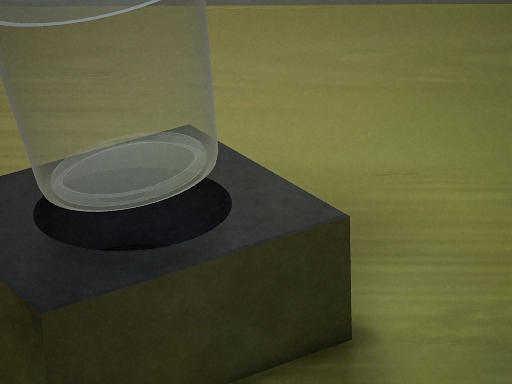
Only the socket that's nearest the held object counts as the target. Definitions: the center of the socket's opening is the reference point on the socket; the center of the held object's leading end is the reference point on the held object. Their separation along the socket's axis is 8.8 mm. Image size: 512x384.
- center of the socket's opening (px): (132, 207)
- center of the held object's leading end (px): (130, 175)
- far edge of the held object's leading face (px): (127, 141)
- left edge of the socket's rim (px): (32, 213)
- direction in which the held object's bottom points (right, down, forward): [0.16, 0.90, 0.41]
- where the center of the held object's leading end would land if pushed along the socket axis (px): (132, 207)
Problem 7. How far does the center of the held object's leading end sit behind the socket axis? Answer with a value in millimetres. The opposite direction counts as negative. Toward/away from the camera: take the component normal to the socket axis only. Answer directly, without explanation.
-0.4
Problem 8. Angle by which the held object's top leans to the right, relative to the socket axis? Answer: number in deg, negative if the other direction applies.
-7
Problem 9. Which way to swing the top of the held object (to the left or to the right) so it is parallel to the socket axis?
right
